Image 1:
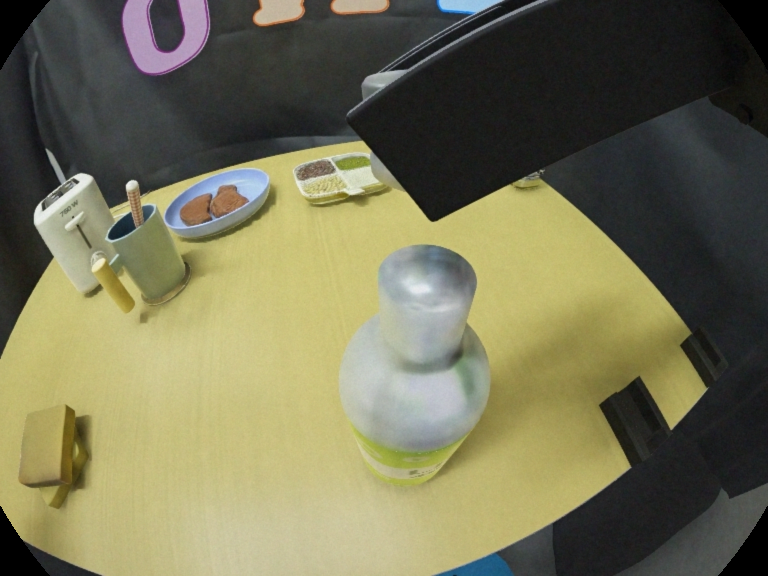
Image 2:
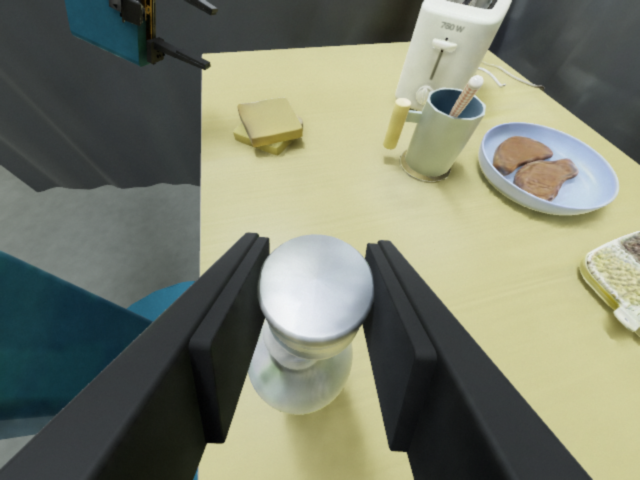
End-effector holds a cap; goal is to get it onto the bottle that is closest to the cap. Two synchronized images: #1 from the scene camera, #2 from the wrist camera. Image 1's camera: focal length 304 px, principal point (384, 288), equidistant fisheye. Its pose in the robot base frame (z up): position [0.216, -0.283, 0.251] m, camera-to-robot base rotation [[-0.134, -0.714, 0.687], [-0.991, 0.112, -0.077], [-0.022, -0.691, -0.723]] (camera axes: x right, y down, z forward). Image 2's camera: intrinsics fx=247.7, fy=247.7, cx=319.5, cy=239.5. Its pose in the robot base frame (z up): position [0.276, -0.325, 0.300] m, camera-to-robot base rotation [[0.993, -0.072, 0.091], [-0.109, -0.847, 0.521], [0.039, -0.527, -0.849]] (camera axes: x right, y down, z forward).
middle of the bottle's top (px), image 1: (427, 275)
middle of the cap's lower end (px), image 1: (434, 169)
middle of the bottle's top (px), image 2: (296, 328)
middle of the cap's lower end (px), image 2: (314, 310)
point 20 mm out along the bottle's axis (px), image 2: (293, 315)
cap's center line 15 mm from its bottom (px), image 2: (315, 291)
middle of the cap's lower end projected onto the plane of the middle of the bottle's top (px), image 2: (313, 329)
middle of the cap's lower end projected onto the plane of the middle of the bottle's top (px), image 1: (426, 258)
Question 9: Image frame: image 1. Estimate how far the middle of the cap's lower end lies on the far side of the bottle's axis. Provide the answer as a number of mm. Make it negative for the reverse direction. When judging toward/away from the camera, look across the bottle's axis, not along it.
6.9
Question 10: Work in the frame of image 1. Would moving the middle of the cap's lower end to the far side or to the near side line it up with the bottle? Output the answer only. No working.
near side
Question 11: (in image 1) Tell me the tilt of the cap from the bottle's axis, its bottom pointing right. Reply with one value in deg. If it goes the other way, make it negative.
3
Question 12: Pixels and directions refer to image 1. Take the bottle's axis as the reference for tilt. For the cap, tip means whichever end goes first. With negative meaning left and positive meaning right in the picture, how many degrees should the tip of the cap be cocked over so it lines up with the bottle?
-3°
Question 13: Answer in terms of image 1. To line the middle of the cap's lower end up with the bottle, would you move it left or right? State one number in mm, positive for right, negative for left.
0.8
